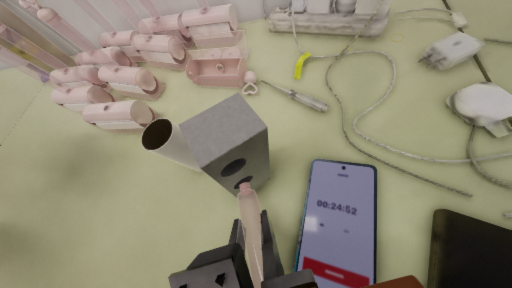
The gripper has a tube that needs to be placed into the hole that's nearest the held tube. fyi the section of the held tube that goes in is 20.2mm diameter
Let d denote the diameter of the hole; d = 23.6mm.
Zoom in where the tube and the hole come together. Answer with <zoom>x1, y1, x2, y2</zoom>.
<zoom>200, 158, 330, 288</zoom>
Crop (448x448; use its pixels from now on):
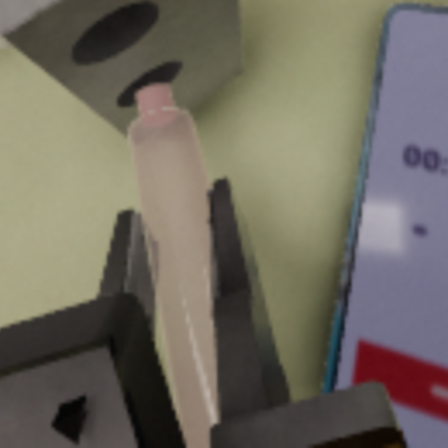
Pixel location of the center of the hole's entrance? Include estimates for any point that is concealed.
(150, 84)
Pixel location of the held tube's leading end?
(152, 90)
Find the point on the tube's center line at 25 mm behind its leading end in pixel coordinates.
(170, 173)
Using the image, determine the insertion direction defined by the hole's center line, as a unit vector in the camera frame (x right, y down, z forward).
[-0.54, -0.72, 0.44]
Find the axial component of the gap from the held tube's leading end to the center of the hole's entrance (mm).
2.7
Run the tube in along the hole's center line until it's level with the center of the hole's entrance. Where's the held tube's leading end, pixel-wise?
(148, 83)
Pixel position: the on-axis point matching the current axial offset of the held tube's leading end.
(154, 91)
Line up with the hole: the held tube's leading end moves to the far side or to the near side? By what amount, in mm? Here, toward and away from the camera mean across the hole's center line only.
Can't tell exactly from this view: probably between 11.0 mm to the near side and 4.0 mm to the far side. A closer look or another angle would help.
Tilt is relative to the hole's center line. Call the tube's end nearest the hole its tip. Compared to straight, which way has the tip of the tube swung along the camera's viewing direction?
Away from the camera
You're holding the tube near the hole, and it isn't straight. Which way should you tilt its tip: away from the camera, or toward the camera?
toward
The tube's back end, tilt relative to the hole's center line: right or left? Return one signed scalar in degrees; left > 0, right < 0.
18
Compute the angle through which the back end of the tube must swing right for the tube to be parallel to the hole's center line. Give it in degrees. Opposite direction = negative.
18
